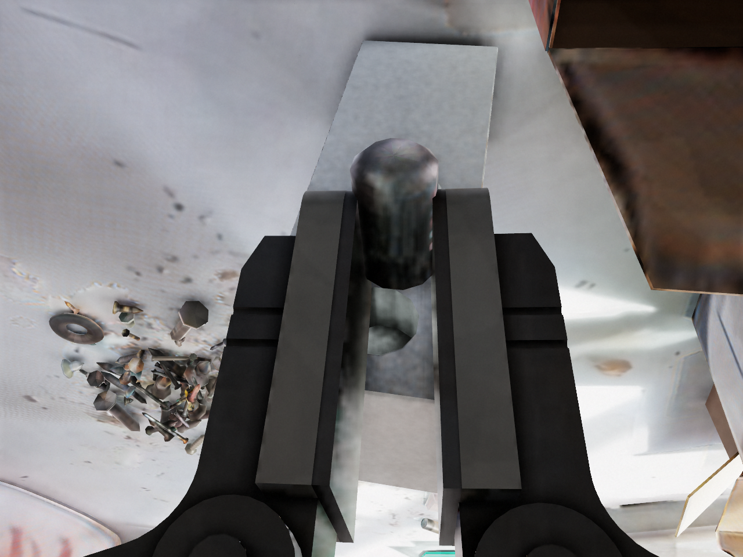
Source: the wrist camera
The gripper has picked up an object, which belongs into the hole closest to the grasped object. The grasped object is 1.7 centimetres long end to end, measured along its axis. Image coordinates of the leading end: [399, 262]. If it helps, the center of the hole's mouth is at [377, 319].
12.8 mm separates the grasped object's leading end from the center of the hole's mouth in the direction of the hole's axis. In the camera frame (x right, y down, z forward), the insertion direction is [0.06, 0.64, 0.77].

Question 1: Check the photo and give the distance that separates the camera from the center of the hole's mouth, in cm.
9.4 cm
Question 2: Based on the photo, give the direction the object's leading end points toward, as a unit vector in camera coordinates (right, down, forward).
[0.07, 0.69, 0.72]
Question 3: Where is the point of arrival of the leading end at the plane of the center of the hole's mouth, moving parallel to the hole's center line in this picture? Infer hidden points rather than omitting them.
[400, 318]
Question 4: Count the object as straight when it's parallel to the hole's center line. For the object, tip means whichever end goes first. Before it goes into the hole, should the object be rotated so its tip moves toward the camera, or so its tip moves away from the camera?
It should be rotated so its tip moves away from the camera.
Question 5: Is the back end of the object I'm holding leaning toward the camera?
No.
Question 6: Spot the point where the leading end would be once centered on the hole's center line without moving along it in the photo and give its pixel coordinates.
[372, 263]
